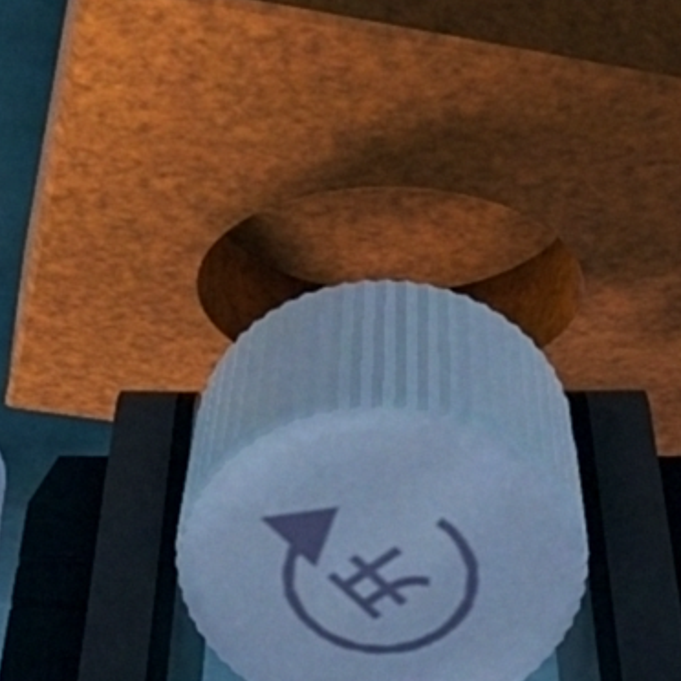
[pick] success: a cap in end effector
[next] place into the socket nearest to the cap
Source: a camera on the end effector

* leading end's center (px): [383, 443]
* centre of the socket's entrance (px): [388, 295]
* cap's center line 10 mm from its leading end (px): [381, 513]
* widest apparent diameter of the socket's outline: 387 px
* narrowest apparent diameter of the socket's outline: 197 px
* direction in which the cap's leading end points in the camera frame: [0.06, -0.55, 0.83]
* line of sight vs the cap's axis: 34 degrees
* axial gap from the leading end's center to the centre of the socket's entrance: 19.7 mm
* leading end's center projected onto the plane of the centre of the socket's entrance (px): [386, 245]
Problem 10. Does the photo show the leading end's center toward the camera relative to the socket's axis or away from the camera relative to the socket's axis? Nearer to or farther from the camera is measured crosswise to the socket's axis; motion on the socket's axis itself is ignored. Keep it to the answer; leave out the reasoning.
toward
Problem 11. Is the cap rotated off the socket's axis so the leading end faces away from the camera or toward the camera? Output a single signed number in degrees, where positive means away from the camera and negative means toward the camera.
31
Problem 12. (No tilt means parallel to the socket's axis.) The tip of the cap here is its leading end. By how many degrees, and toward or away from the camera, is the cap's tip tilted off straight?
31 degrees, away from the camera.
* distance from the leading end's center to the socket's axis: 8.8 mm
